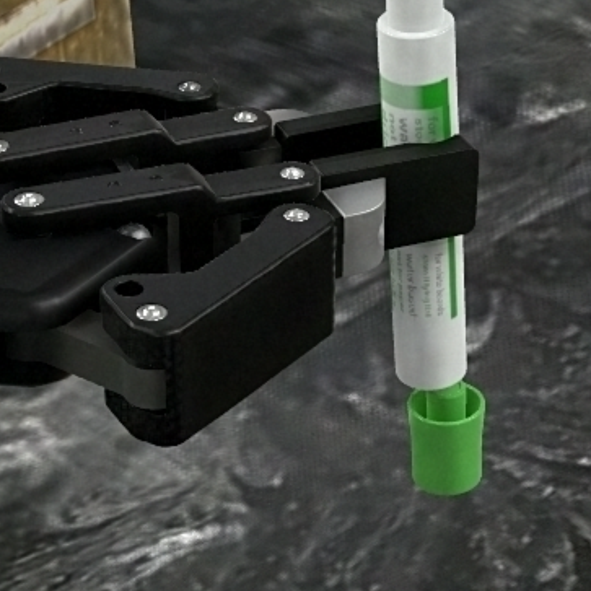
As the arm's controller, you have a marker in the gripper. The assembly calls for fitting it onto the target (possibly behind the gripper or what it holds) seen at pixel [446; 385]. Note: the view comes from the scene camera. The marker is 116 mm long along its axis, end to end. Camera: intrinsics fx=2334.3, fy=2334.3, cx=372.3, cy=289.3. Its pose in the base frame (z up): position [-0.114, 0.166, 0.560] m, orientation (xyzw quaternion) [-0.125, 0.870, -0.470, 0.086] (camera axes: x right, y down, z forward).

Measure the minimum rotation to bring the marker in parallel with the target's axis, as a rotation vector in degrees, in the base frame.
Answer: [0, -1, 0]

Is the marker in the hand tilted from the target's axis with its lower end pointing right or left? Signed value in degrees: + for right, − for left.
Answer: 1

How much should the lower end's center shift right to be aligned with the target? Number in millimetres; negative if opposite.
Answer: 3.5

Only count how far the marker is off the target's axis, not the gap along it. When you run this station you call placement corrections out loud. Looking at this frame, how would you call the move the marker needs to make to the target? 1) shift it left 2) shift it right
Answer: 2

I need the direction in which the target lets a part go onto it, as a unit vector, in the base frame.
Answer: [0.00, 0.00, -1.00]

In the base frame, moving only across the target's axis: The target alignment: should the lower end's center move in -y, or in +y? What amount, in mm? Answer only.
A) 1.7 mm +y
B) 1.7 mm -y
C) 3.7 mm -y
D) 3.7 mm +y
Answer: C

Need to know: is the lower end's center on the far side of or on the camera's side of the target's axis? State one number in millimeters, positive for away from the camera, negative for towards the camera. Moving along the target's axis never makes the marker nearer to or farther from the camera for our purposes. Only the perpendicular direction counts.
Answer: -2.8

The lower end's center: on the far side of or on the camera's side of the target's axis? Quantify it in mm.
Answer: Camera's side, 2.8 mm
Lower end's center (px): (431, 371)
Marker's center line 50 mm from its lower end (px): (422, 189)
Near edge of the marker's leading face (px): (431, 391)
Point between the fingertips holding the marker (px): (449, 164)
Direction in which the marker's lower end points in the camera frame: [0.05, 0.84, 0.54]
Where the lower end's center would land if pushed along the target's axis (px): (431, 392)
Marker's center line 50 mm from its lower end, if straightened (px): (427, 190)
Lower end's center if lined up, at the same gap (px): (445, 364)
